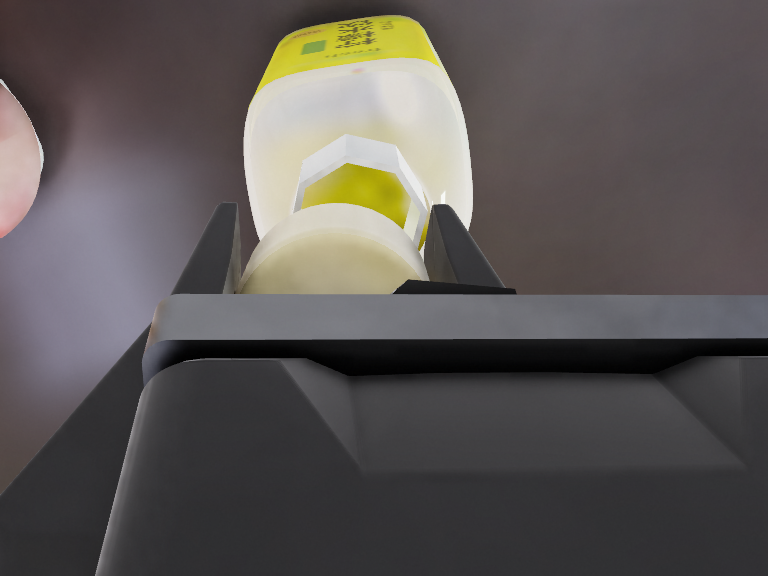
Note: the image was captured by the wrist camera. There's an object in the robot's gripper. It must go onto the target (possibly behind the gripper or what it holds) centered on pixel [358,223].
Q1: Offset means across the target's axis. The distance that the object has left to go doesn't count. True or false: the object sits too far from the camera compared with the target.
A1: True
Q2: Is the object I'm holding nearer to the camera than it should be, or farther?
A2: It's farther than it should be.
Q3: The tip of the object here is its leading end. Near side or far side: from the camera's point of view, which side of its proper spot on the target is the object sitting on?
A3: Far side
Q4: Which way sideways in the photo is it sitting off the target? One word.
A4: left
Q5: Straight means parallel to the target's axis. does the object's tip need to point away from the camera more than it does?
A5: no
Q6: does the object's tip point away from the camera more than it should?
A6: yes
